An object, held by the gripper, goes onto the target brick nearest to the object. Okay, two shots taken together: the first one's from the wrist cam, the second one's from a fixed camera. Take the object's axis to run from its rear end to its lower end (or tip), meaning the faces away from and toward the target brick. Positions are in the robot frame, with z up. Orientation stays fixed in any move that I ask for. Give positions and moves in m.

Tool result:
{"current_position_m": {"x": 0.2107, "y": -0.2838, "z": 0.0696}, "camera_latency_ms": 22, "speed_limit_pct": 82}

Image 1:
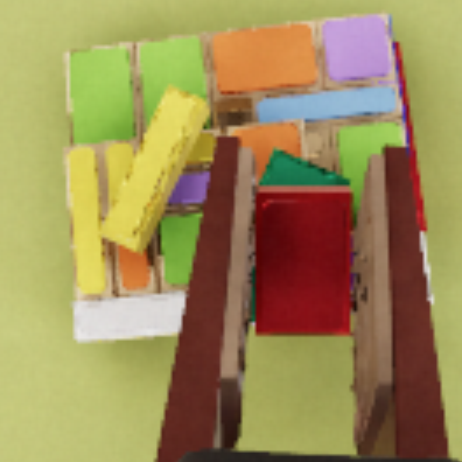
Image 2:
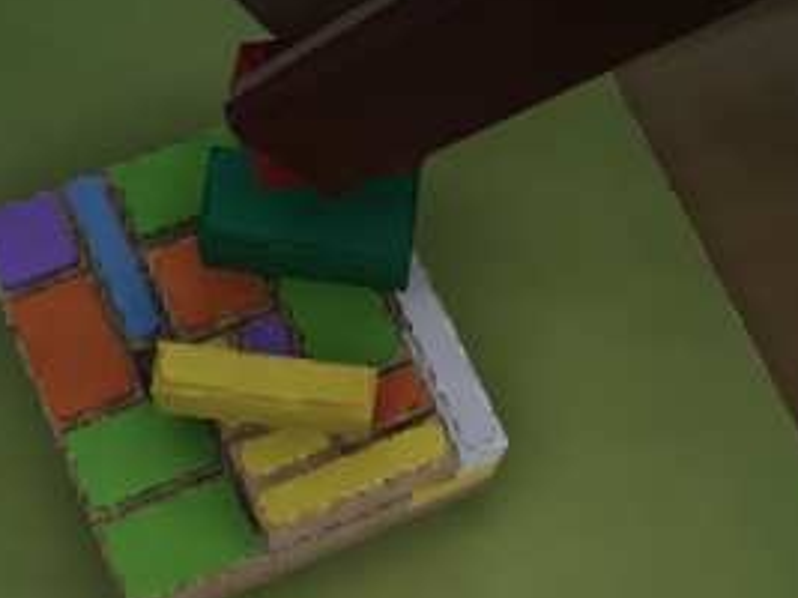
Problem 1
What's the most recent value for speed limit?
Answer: 82%
